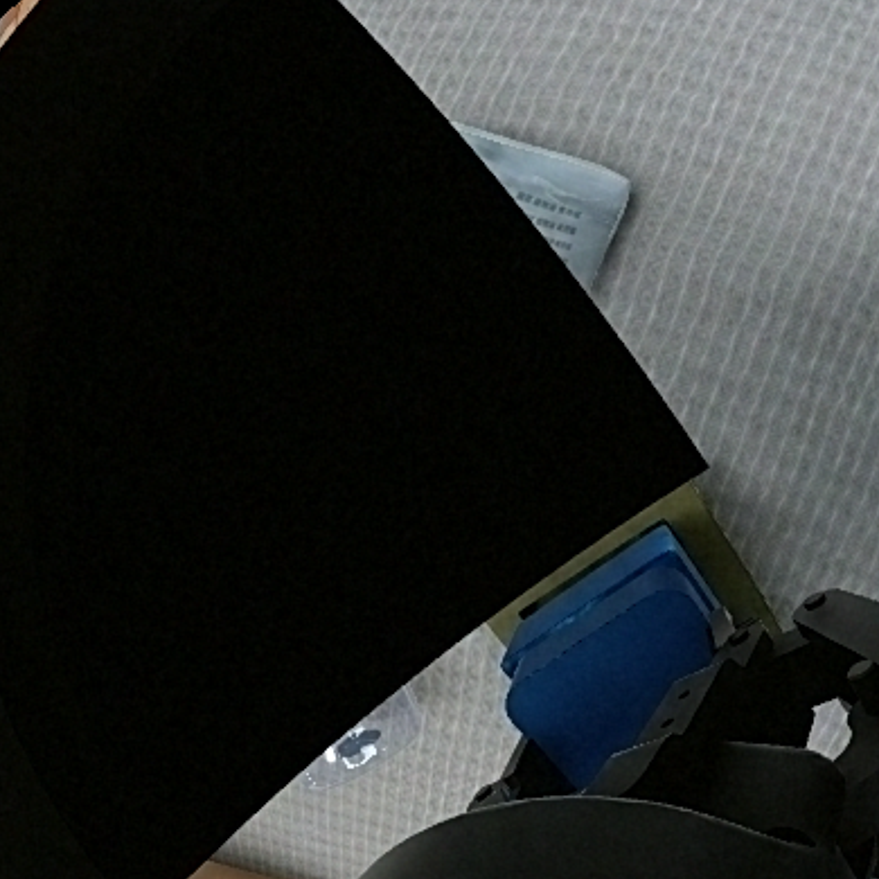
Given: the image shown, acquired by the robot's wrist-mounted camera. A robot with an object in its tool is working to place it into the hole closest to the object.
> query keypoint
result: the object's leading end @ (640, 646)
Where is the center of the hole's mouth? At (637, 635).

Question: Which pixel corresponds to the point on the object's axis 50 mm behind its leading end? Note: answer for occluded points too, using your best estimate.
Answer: (644, 710)
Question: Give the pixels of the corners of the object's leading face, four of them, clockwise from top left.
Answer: (514, 626), (664, 523), (761, 666), (618, 753)
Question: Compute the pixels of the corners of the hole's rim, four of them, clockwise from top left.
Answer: (516, 613), (664, 517), (755, 659), (614, 738)
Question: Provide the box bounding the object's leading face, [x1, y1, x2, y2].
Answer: [514, 523, 761, 753]
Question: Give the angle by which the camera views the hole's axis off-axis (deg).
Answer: 22°
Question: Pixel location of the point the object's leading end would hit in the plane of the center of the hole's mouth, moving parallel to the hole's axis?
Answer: (640, 634)
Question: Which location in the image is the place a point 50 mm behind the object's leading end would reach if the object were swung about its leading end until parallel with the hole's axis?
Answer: (639, 714)
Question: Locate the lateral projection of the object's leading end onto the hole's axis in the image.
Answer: (637, 647)
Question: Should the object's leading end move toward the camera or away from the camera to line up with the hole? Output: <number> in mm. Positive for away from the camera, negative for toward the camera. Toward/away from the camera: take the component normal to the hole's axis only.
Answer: +0.4
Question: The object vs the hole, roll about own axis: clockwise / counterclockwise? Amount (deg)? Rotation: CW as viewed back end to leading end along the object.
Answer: Counterclockwise, 1°
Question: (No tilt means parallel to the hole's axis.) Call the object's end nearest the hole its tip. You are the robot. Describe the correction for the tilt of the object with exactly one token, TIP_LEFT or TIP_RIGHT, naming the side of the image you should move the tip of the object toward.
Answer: TIP_RIGHT
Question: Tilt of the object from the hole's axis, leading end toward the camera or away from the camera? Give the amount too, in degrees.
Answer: Away, 1°
